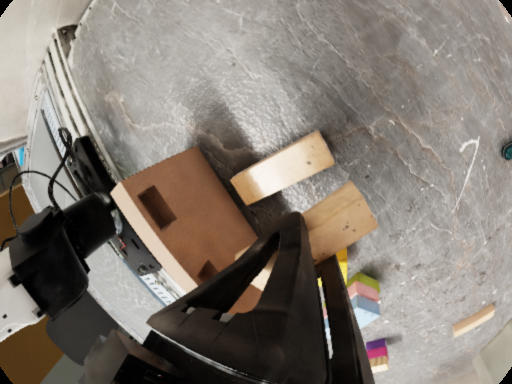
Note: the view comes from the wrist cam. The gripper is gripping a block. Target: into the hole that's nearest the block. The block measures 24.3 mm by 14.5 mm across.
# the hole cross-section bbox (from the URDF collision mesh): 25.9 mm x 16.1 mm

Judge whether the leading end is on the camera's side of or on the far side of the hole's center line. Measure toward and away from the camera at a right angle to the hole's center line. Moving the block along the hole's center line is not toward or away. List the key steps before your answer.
Leading end at (249,273), hole at (214,281)
Gap along the axis ≈ 27.5 mm
Pushed straight in, it lands at (216,280)
Its miss has a component of 1.7 px away from the camera
Scale that way ≈ 1.06 px/mm
Offset = 1.7 / 1.06 = 1.6 mm
Answer: far side

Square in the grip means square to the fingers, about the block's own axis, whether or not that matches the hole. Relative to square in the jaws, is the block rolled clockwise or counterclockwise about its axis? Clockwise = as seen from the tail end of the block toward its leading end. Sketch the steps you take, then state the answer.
Across its leading end, its midline runs from (249,263) to (249,283)
Square in the fingers, that would run from (250,264) to (247,282)
So it's rolled about 7° counterclockwise
Answer: counterclockwise

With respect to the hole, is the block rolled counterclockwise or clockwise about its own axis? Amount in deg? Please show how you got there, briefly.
Across its leading end, its midline runs from (249,263) to (249,283)
Matched to the hole, that would run from (251,265) to (246,281)
So it's rolled about 16° counterclockwise
Answer: counterclockwise, 16°

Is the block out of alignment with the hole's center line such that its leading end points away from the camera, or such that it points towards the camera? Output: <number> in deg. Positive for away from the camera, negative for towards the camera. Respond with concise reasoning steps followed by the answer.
If it were straight, the block would be seen about 54° from end-on
It's seen about 58° from end-on
Its tail end leans 58 - 54 = 4° away from the camera, so its leading end points towards the camera
Answer: -4
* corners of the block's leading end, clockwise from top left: (235,253), (261,272), (262,291), (233,273)
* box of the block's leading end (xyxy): [233, 253, 262, 291]
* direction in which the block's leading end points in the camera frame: [-0.77, 0.56, 0.32]
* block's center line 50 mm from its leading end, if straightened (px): (330,248)
